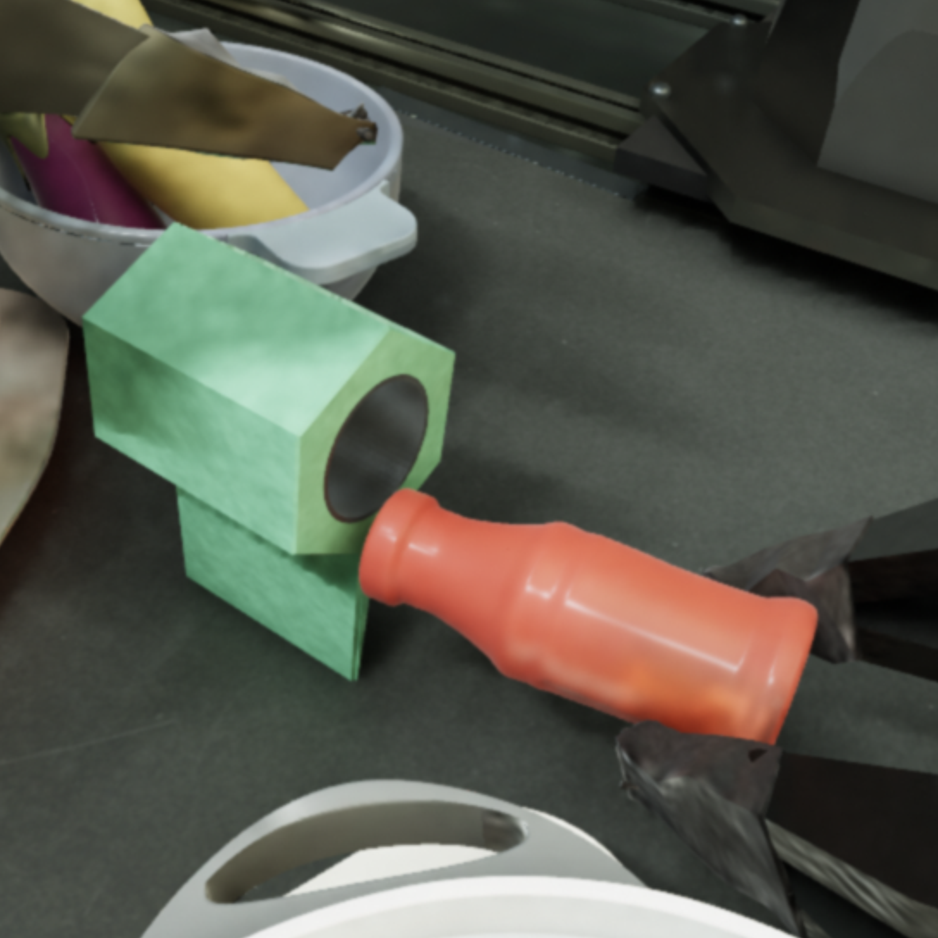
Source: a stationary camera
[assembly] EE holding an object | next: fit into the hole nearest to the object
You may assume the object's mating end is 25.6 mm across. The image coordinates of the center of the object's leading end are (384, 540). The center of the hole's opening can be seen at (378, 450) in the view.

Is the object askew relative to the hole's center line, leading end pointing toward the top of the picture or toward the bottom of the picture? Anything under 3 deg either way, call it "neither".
down
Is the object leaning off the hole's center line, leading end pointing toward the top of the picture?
no
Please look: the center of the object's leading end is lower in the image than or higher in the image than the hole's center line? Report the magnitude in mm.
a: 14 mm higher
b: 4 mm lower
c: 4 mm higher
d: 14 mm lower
d
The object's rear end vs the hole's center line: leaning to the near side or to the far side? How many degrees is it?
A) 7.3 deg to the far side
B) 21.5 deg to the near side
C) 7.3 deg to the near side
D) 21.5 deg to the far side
A
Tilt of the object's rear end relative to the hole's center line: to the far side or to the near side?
far side
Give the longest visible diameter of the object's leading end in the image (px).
116
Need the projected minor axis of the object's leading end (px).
40
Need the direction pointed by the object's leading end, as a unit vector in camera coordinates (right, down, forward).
[-0.92, -0.35, 0.20]
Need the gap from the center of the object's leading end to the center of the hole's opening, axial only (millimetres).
9
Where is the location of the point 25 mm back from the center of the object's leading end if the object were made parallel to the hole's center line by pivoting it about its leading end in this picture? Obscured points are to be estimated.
(496, 605)
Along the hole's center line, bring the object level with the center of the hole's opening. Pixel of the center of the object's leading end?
(347, 519)
